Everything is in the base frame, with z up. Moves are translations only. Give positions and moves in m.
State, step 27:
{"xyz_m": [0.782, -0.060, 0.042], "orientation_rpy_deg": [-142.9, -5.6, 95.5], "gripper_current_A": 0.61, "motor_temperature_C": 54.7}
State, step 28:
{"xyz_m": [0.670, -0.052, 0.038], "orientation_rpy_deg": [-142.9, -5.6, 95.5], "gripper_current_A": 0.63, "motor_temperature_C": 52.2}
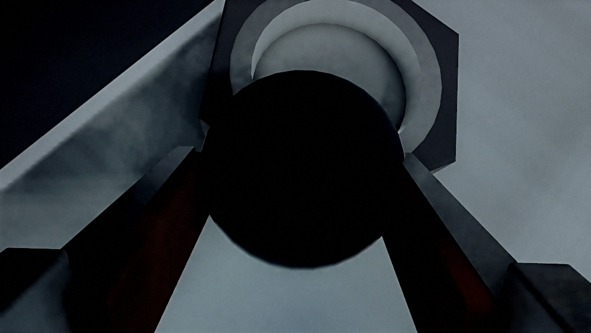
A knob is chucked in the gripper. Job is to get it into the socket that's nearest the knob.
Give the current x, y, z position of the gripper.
[0.670, -0.052, 0.038]

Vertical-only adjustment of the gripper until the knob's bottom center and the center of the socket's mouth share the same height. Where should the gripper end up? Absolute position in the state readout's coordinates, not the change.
[0.670, -0.052, 0.034]

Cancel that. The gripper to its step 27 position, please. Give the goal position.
[0.782, -0.060, 0.042]
